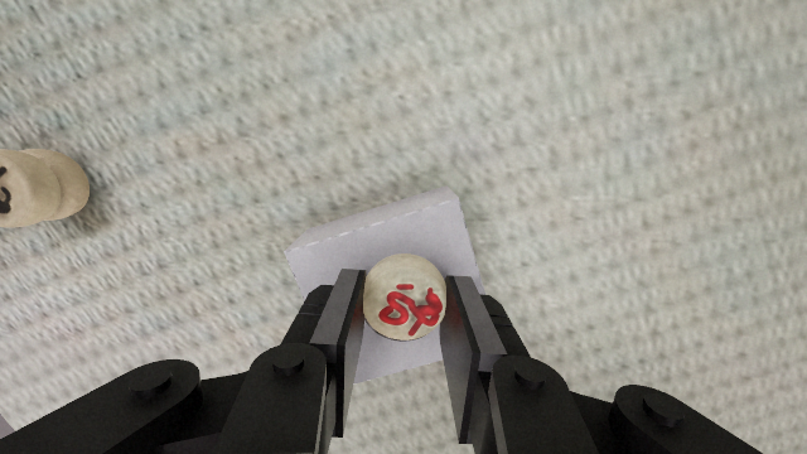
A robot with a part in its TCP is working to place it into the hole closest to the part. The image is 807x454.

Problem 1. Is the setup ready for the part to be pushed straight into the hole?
Not yet. Tilt the part's tail end 6 degrees towards the camera, pivoting on its leading end. Shift the part 6 mm away from the camera. Then guide it straight in.

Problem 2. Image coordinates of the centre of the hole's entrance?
(402, 302)

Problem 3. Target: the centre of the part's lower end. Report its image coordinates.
(404, 287)

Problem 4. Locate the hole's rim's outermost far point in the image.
(403, 341)

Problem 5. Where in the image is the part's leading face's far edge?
(404, 320)

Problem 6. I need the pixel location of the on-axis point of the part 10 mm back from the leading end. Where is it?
(404, 305)

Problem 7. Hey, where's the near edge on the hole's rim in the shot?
(402, 261)

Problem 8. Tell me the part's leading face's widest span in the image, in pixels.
78

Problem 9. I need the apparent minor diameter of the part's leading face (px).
68

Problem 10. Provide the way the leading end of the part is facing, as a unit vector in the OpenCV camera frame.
[0.00, -0.35, 0.94]

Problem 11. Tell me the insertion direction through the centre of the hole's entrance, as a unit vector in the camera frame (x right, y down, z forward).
[0.00, -0.24, 0.97]

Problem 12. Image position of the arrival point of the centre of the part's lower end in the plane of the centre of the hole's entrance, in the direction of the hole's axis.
(404, 284)

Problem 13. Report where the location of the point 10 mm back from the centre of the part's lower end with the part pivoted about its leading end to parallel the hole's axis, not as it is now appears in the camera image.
(404, 301)
